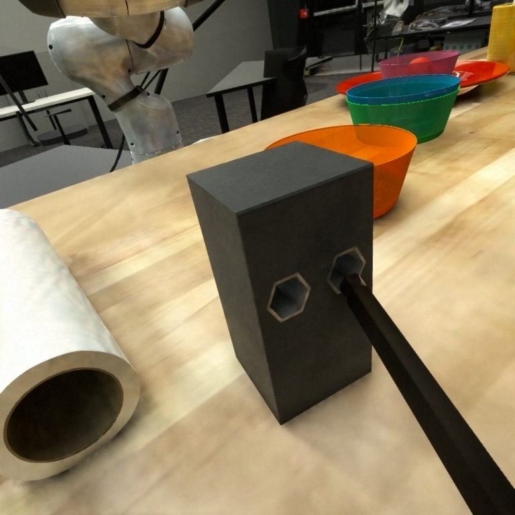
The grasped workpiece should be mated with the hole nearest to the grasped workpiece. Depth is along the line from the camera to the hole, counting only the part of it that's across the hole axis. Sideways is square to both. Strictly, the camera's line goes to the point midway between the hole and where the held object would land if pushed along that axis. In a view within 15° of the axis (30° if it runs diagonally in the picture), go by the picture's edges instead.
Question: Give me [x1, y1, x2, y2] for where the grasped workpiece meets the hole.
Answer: [310, 200, 470, 360]
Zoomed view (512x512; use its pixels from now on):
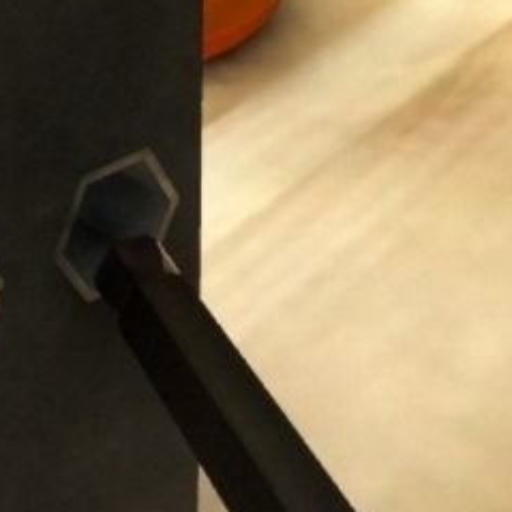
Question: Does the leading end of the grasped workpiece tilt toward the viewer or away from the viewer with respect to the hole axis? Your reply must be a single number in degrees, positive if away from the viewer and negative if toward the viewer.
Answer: +15
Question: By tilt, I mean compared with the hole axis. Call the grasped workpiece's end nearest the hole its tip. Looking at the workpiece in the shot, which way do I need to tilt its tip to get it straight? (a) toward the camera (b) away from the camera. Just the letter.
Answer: a
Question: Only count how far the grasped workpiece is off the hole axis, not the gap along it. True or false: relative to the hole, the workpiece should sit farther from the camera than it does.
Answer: False
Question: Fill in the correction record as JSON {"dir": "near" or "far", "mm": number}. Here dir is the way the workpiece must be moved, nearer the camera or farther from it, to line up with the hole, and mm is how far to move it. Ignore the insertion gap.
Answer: {"dir": "near", "mm": 2.6}
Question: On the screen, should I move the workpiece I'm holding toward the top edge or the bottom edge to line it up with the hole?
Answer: top
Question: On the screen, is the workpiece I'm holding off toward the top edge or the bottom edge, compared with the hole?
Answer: bottom
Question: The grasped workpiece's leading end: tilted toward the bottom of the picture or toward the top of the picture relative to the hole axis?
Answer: up
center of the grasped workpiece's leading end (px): (124, 259)
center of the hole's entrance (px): (117, 226)
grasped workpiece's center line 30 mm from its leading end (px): (243, 445)
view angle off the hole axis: 50°
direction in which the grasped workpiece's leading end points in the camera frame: [-0.12, -0.48, 0.87]
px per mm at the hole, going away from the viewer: 6.1
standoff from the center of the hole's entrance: 1.2 mm
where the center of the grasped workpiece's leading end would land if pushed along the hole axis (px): (116, 254)
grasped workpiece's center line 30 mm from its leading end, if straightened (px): (346, 417)
